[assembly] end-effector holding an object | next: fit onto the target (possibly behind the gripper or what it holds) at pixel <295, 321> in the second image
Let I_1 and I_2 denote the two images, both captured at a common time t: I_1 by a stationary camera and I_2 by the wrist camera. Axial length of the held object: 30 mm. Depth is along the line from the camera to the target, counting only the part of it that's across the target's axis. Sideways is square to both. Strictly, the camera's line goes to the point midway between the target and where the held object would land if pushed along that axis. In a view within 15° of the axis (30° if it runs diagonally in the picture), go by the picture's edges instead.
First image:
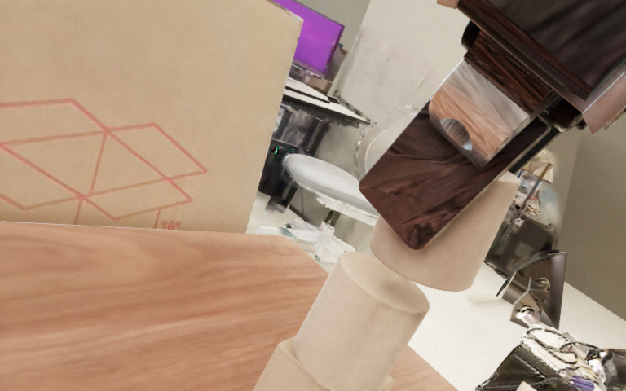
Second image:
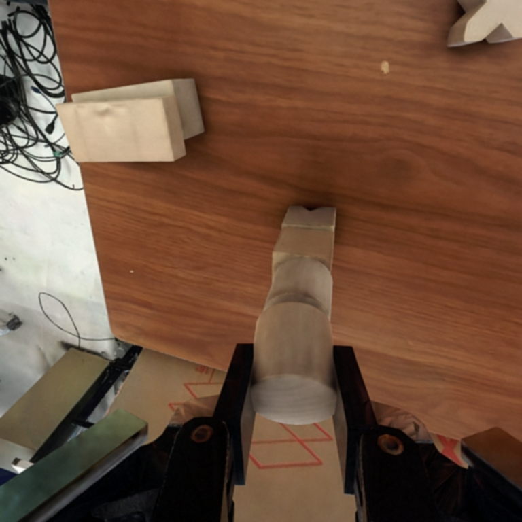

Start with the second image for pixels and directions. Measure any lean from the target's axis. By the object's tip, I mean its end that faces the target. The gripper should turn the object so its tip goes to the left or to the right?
So the tip goes to the right.
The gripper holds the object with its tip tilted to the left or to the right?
The tip is tilted to the left.
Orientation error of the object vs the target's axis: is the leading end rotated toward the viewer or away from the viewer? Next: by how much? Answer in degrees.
toward, 5°
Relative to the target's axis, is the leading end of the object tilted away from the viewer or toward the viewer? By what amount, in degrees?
toward, 5°
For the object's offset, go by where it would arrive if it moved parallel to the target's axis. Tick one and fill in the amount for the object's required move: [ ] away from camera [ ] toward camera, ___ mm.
Away from camera, 6 mm
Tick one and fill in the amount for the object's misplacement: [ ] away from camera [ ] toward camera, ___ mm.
Toward camera, 6 mm
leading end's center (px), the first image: [419, 261]
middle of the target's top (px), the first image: [385, 279]
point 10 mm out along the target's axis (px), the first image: [402, 249]
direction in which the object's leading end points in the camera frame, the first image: [-0.29, 0.90, 0.32]
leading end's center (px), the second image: [293, 328]
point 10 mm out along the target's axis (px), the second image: [291, 338]
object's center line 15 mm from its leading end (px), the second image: [293, 361]
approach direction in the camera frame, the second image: [0.23, -0.51, 0.83]
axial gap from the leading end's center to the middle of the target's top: 10 mm
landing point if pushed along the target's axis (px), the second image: [296, 311]
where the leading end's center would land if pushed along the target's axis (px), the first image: [400, 291]
